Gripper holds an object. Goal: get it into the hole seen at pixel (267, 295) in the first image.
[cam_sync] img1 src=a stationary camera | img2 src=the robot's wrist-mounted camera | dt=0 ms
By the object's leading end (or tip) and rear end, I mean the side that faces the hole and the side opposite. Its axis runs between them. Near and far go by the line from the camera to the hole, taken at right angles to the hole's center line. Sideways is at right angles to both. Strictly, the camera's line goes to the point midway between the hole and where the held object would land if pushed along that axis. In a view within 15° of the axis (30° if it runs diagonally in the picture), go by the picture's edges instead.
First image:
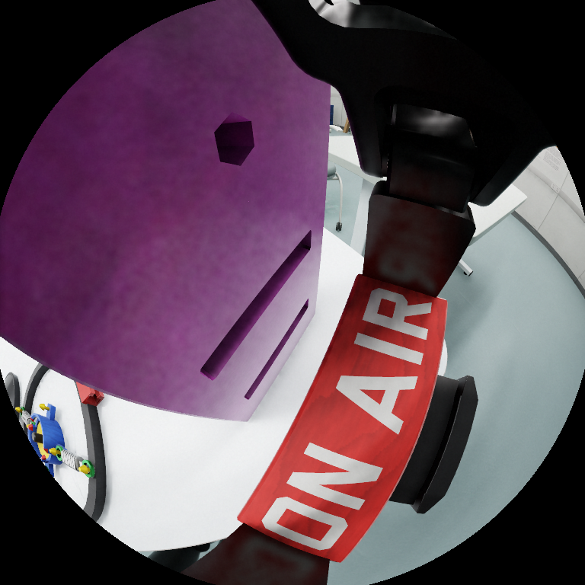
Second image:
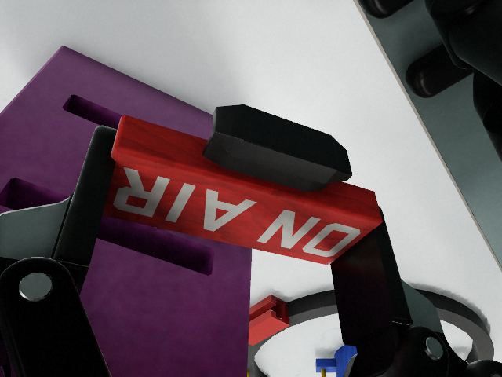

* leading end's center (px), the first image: [306, 401]
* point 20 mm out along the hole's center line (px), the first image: [314, 317]
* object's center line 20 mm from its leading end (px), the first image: [382, 429]
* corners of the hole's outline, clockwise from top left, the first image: [311, 228], [310, 248], [213, 381], [198, 372]
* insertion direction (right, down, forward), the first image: [-0.87, -0.39, 0.31]
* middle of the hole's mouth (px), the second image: [116, 228]
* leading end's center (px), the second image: [224, 227]
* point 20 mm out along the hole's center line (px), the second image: [133, 192]
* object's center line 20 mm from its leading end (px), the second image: [252, 189]
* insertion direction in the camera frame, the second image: [-0.47, 0.64, 0.60]
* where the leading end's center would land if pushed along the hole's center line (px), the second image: [185, 280]
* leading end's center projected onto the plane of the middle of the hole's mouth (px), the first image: [209, 342]
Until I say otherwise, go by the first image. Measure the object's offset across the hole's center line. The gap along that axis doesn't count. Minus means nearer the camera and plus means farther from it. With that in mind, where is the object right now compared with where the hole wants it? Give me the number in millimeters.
-20 mm
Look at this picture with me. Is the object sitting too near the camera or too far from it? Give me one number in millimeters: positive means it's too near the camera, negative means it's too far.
+20 mm
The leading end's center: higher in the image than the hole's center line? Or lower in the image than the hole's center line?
lower
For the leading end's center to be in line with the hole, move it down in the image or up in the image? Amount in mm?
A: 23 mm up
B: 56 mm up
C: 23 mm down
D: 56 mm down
A
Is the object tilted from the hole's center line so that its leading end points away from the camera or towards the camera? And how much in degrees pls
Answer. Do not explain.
6° away
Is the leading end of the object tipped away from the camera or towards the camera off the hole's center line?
away
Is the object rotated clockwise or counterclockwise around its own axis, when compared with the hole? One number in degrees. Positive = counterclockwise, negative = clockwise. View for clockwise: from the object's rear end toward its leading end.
7
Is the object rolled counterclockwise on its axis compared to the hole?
yes
